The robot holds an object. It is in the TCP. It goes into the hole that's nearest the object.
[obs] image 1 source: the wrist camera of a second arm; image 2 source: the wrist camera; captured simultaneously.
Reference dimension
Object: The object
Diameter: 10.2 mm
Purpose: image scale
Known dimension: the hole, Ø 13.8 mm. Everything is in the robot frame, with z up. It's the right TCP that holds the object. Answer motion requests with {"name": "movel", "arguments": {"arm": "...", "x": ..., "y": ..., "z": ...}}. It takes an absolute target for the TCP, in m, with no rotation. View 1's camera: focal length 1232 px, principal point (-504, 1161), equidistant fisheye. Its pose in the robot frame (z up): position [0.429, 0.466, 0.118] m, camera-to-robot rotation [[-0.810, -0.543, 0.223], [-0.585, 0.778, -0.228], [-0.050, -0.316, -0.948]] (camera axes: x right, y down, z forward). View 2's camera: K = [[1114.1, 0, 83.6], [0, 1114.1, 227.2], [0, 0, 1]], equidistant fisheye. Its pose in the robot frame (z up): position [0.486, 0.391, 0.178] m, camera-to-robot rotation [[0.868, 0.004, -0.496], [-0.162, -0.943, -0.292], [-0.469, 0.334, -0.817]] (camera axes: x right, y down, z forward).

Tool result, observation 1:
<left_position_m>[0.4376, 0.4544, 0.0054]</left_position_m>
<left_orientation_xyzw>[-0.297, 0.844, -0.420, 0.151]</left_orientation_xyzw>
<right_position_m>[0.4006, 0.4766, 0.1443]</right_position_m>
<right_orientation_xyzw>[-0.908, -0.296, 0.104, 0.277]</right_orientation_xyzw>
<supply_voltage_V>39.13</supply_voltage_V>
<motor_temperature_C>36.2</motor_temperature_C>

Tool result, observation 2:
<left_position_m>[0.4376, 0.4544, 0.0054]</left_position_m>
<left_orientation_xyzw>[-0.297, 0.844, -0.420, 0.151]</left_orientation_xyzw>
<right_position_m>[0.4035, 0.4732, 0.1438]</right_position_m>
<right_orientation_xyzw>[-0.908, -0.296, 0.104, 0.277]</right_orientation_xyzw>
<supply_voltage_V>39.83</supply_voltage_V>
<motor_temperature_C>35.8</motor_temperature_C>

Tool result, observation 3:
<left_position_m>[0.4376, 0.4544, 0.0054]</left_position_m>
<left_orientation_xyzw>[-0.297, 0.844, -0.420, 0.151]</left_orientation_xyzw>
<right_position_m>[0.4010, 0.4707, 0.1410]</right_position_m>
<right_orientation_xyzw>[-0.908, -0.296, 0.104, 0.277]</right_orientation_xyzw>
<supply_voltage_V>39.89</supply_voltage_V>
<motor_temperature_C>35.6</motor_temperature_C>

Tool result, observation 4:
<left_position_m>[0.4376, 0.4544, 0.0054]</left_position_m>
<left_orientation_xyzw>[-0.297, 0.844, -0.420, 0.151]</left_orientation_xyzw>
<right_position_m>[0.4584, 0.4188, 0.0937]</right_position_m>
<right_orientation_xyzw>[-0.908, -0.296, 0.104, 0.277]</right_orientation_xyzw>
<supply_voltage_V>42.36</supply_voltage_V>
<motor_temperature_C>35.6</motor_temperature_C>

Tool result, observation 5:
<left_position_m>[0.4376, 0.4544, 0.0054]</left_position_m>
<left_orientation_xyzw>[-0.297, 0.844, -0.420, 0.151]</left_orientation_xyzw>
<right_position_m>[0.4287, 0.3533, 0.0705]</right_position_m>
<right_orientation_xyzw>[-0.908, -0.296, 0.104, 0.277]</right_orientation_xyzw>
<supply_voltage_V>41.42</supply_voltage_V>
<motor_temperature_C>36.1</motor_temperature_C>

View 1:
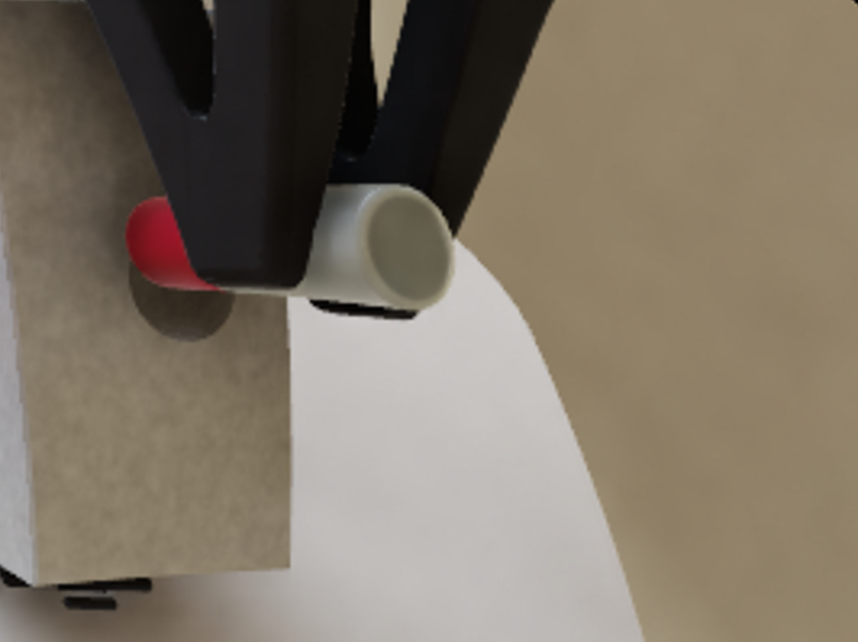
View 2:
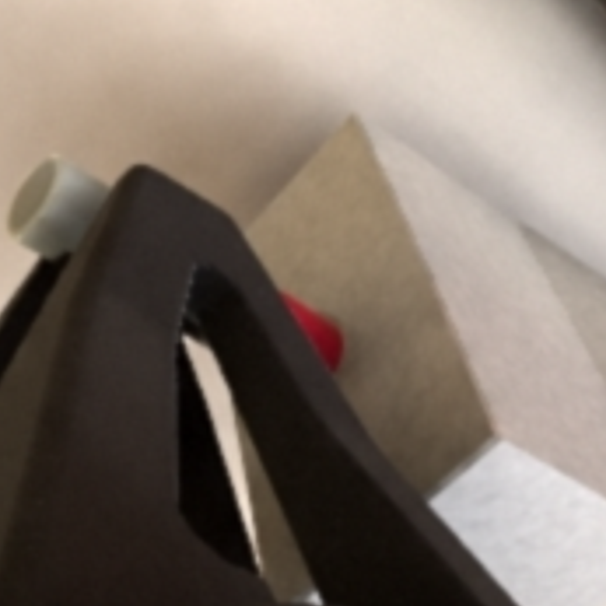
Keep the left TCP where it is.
{"name": "movel", "arguments": {"arm": "left", "x": 0.4376, "y": 0.4544, "z": 0.0054}}

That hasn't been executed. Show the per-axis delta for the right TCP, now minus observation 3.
[0.0277, -0.1174, -0.0705]

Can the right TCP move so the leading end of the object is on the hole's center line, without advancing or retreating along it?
{"name": "movel", "arguments": {"arm": "right", "x": 0.4247, "y": 0.3527, "z": 0.0671}}
